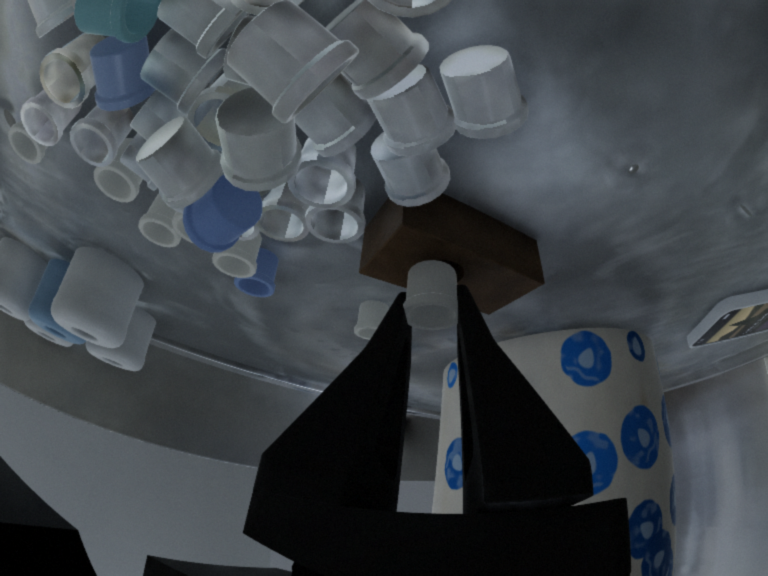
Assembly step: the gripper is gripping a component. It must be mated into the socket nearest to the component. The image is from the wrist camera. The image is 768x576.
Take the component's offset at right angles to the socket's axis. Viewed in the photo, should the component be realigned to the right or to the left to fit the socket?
Right
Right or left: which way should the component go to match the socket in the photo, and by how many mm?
Right, 3 mm
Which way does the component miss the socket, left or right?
left
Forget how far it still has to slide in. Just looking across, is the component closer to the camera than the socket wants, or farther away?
closer
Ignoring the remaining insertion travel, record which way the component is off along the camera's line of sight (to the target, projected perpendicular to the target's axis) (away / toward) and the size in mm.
Toward, 4 mm
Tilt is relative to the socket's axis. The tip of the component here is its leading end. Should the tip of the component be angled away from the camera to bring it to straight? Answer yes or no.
no
